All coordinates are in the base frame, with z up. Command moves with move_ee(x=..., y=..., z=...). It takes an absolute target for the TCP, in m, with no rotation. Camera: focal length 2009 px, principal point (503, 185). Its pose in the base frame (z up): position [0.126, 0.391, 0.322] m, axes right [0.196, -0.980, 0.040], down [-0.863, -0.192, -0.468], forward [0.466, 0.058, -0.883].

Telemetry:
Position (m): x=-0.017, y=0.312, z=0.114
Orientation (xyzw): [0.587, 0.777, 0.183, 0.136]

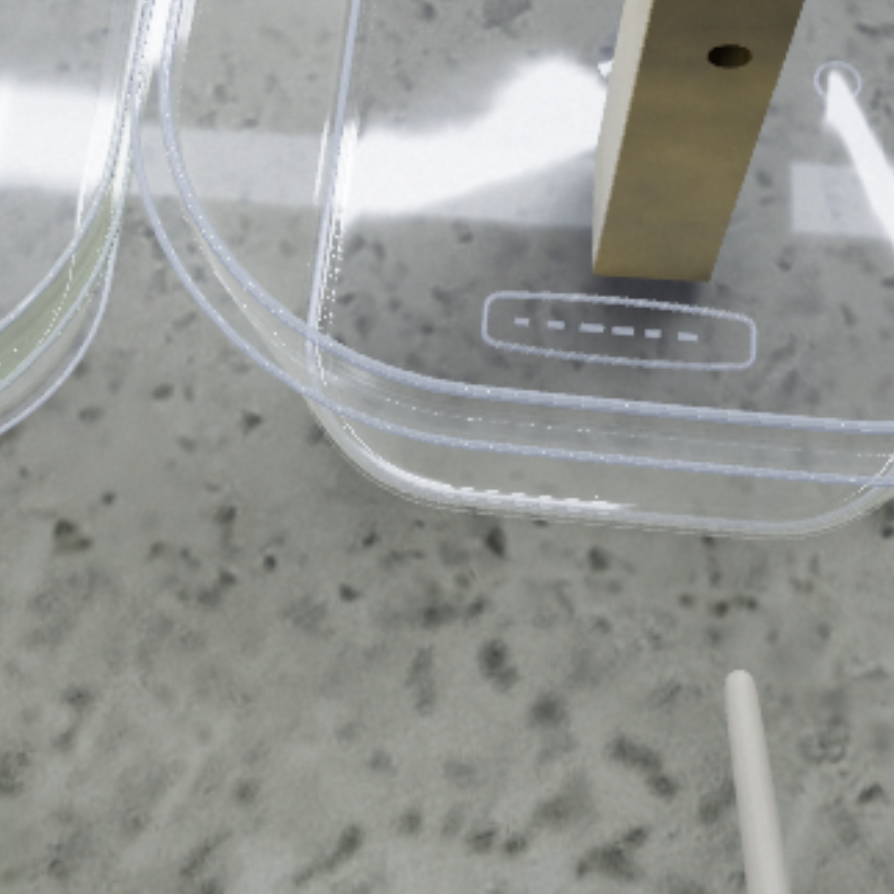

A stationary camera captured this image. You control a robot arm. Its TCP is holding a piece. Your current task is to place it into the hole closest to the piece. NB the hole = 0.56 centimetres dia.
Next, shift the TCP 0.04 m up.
move_ee(x=-0.017, y=0.312, z=0.154)
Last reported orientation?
[0.587, 0.777, 0.183, 0.136]
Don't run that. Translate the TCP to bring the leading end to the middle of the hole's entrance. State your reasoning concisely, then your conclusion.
Now at x=-0.017, y=0.312, z=0.114
Move by x=0.077, y=0.012, z=-0.001
x: -0.017 + 0.077 = 0.060
y: 0.312 + 0.012 = 0.324
z: 0.114 - 0.001 = 0.113
Final answer: move_ee(x=0.060, y=0.324, z=0.113)
